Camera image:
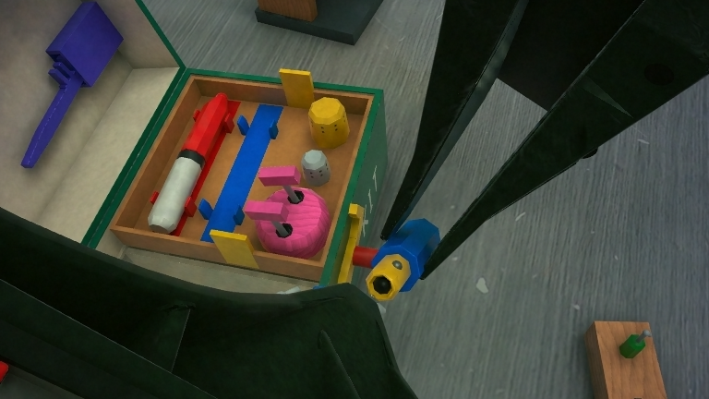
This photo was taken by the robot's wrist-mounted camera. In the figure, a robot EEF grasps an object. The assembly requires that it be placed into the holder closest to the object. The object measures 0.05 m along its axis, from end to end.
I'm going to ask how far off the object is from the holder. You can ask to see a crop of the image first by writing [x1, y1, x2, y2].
[320, 250, 420, 350]
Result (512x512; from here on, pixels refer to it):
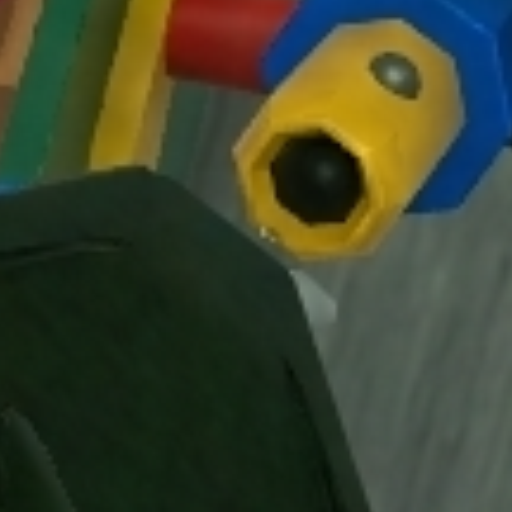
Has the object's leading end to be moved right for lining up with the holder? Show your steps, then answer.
Leading end at [326, 312], holder at [310, 186]
Gap along the axis ≈ 5.4 mm
Pushed straight in, it lands at [350, 276]
Its miss has a component of 41.6 px right
Scale that way ≈ 15.46 px/mm
Offset = 41.6 / 15.46 = 2.7 mm
Answer: No
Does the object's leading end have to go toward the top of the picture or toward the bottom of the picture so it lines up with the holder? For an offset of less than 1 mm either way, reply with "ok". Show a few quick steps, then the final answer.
Leading end at [326, 312], holder at [310, 186]
Gap along the axis ≈ 5.4 mm
Pushed straight in, it lands at [350, 276]
Its miss has a component of 84.8 px toward the bottom of the picture
Scale that way ≈ 14.76 px/mm
Offset = 84.8 / 14.76 = 5.7 mm
Answer: Up
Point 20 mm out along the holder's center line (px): [212, 318]
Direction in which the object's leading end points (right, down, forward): [0.57, 0.23, 0.79]
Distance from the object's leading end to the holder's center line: 6.3 mm
